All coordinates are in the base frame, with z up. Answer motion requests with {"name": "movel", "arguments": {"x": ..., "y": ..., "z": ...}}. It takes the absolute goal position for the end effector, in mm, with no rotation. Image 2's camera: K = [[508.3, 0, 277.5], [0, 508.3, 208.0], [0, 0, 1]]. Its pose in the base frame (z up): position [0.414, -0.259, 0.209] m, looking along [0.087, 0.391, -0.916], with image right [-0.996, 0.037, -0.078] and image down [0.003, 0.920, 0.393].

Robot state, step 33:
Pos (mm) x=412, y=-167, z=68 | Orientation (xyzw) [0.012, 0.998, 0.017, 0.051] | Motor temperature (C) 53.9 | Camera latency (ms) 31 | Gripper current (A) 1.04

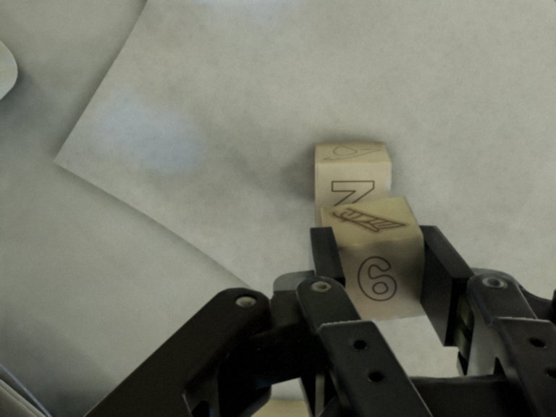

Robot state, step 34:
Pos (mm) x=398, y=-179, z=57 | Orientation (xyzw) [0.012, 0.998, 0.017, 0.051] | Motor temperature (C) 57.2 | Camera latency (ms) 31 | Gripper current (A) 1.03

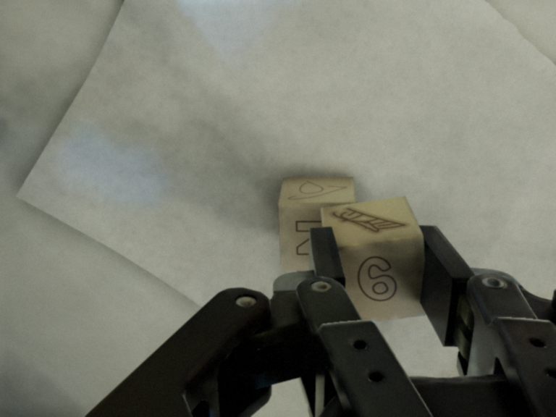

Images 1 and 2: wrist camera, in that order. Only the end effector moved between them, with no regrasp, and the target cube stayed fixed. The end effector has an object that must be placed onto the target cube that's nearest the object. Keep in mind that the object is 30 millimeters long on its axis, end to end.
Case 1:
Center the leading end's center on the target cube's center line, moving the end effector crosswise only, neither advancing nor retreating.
{"name": "movel", "arguments": {"x": 416, "y": -175, "z": 57}}
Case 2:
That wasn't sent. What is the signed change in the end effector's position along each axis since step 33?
x=-14, y=-12, z=-11
